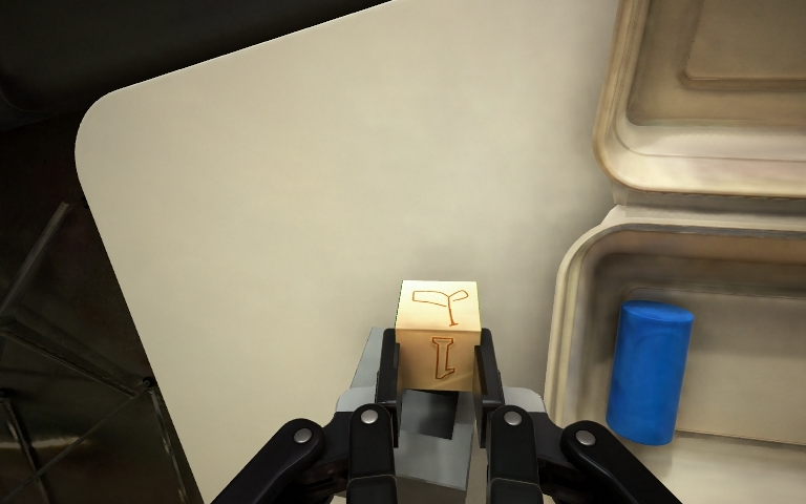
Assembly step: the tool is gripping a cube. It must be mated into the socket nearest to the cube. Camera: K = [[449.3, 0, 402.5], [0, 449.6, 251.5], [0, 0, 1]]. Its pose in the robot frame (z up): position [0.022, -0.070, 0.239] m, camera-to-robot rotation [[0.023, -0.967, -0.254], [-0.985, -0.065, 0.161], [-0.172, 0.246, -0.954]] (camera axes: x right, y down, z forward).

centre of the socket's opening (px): (421, 399)
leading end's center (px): (438, 362)
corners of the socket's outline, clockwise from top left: (395, 364), (461, 375), (451, 440), (377, 425)
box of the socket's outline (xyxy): [377, 364, 461, 440]
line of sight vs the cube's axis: 46.2°
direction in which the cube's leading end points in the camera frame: [0.04, 0.87, 0.50]
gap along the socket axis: 21.3 mm
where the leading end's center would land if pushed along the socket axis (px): (438, 393)

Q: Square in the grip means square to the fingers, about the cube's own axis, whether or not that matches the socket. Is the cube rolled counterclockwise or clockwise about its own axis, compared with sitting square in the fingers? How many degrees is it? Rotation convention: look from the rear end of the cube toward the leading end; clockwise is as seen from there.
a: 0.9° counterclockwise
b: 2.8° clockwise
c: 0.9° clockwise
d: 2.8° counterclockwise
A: b

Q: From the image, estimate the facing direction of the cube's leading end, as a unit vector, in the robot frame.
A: [-0.96, -0.02, -0.27]

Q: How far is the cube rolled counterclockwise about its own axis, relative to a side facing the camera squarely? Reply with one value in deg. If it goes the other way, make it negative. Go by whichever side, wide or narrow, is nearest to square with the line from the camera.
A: -1.5

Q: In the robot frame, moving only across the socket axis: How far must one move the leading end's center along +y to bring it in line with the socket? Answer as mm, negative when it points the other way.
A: 7.1

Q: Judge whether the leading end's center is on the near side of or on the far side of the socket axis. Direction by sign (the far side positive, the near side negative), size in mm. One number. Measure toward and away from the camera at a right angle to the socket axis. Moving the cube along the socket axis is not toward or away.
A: 3.1

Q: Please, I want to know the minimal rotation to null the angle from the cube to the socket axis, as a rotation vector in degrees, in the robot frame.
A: [0, -9, -1]

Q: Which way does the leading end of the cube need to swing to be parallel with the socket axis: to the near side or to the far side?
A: far side

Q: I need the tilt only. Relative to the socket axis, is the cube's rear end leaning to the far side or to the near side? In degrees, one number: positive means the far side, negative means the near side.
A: 9.1

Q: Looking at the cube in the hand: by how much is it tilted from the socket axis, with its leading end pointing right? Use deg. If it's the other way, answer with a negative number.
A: -0.3

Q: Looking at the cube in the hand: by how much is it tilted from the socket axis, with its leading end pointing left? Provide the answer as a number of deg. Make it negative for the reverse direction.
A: 0.3

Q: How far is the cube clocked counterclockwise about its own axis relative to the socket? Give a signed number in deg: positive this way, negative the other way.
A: 8.2

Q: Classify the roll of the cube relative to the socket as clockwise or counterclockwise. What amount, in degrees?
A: counterclockwise, 8.2°
